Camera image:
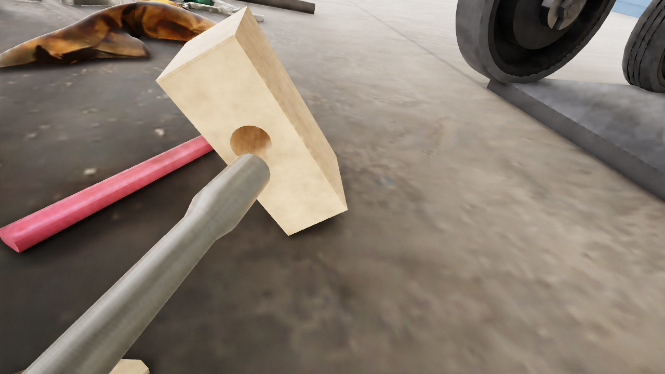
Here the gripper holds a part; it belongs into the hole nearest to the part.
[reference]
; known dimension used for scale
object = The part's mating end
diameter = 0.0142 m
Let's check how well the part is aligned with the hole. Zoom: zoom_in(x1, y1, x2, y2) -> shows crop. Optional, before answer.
zoom_in(70, 70, 320, 320)
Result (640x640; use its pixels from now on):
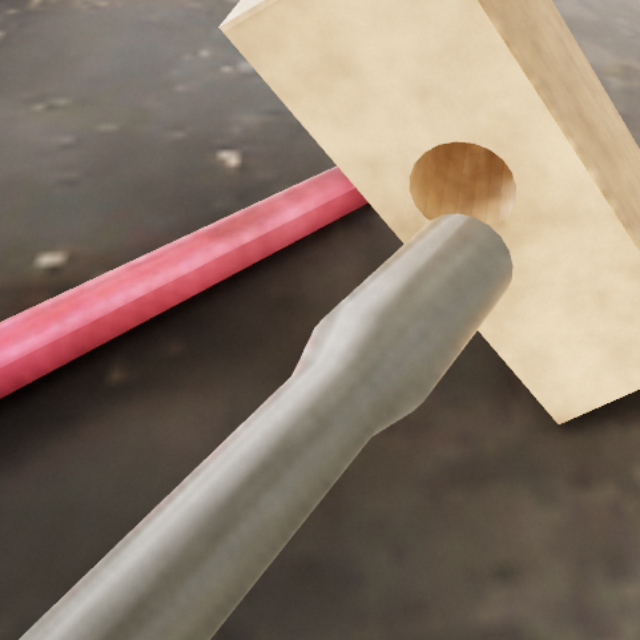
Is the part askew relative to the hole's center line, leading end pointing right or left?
right
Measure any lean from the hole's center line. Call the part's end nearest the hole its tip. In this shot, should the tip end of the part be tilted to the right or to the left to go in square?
It should be tilted to the left.
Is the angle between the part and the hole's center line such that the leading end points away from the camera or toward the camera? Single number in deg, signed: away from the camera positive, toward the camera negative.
6
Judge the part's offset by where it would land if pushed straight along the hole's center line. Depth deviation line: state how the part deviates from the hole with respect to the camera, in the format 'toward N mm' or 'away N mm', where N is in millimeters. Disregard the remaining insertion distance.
toward 2.2 mm
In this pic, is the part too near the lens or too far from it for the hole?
Too near
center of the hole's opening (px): x=463, y=188
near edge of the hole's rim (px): x=469, y=142
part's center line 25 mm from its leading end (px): x=382, y=351
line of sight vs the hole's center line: 31 deg
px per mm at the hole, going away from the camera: 5.4
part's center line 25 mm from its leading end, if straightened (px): x=446, y=383
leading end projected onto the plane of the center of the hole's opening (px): x=474, y=178
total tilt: 19 deg
